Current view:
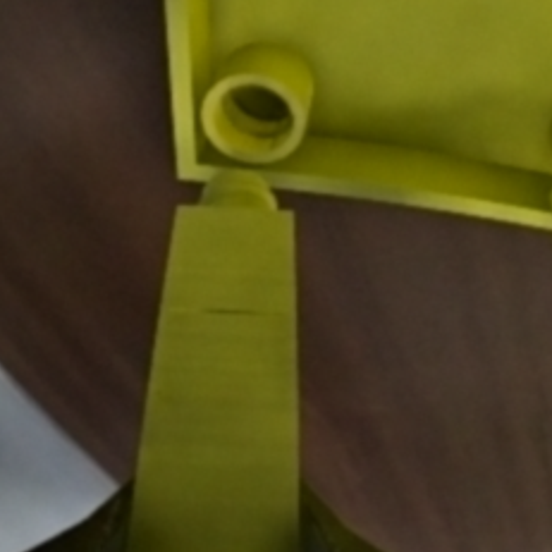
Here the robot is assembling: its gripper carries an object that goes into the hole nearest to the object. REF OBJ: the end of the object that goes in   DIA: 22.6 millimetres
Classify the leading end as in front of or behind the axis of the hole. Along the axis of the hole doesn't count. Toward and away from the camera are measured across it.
behind
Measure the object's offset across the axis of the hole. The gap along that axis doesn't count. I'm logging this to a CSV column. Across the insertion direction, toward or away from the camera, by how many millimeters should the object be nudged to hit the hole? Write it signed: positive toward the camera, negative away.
15
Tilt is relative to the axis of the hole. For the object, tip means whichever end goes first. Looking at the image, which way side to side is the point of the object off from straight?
Left
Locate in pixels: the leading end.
(236, 195)
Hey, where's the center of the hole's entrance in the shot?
(252, 119)
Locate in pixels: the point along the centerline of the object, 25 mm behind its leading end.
(233, 250)
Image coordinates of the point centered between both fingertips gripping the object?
(219, 469)
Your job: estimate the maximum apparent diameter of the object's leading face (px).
69
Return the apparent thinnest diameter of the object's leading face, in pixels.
54
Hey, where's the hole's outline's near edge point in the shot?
(264, 86)
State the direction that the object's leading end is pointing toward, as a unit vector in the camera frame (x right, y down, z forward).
[0.04, -0.81, 0.58]
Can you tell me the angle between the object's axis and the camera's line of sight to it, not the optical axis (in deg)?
37
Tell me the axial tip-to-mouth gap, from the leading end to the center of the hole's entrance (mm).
20
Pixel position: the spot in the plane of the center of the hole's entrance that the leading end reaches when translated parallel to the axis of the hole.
(248, 160)
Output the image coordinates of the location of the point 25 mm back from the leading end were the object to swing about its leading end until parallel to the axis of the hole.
(220, 248)
